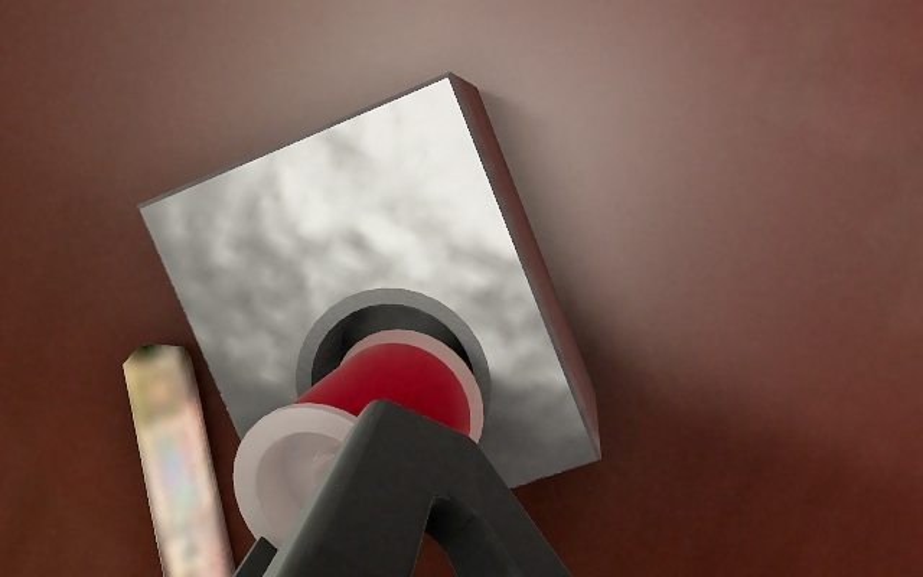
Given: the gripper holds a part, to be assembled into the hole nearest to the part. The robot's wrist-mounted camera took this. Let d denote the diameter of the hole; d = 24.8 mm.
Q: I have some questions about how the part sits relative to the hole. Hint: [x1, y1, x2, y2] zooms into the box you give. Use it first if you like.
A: [180, 197, 560, 577]
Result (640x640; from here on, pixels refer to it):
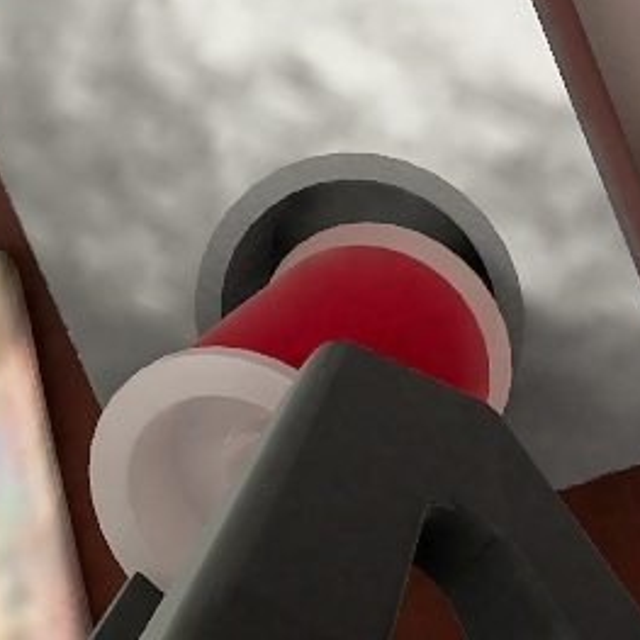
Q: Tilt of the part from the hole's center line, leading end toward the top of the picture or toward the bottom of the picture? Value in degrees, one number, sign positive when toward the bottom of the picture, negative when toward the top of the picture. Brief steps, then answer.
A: Leading end at (386, 346)
10 mm back along its center line: (339, 397)
If it were straight, that would be at (362, 385)
The difference has a component of 14.7 px toward the bottom of the picture
At about 12.25 px/mm, that's 14.7 / 12.25 = 1.2 mm
Its back end leans asin(1.2 / 10) = 7° that way, so its leading end points toward the top of the picture
=> -7
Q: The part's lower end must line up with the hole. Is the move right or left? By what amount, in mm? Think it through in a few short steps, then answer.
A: Leading end at (386, 346), hole at (357, 317)
Gap along the axis ≈ 4.9 mm
Pushed straight in, it lands at (396, 330)
Its miss has a component of 39.2 px right
Scale that way ≈ 11.17 px/mm
Offset = 39.2 / 11.17 = 3.5 mm
=> 3.5 mm left
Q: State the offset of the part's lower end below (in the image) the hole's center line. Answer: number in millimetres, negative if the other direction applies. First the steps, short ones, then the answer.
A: Leading end at (386, 346), hole at (357, 317)
Gap along the axis ≈ 4.9 mm
Pushed straight in, it lands at (396, 330)
Its miss has a component of 11.1 px toward the bottom of the picture
Scale that way ≈ 10.96 px/mm
Offset = 11.1 / 10.96 = 1.0 mm
=> 1.0
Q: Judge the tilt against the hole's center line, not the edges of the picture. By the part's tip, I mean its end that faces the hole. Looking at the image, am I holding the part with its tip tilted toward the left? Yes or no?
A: No
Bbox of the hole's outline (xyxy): [221, 179, 497, 451]
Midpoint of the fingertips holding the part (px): (317, 478)
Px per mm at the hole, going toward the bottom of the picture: 11.0
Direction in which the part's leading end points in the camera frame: [0.32, -0.28, 0.91]
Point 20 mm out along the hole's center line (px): (302, 392)
